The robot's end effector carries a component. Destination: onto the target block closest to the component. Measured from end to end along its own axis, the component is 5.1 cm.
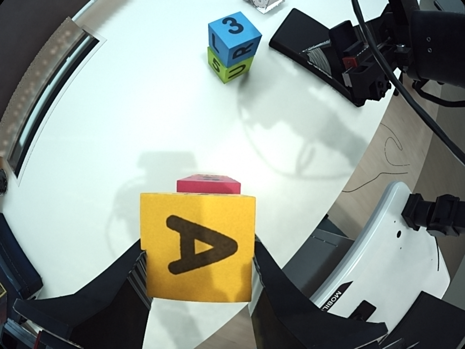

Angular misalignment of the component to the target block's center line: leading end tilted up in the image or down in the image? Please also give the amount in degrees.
6 degrees down

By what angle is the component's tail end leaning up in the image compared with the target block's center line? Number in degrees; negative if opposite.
6

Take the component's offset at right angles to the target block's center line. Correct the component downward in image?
No

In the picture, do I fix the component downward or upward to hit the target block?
Fix it upward in the picture.
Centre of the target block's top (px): [207, 213]
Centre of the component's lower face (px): [204, 229]
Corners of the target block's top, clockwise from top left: [176, 180], [241, 182], [238, 244], [176, 241]
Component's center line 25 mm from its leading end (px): [200, 238]
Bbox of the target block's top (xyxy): [176, 180, 241, 244]
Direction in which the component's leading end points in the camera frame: [-0.07, 0.08, 0.99]

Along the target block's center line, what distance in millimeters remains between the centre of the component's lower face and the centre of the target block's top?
Hard to tell from nearly end-on: roughly 12 to 29 mm. A look from the side would settle it.
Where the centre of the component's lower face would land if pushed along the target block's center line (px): [206, 220]
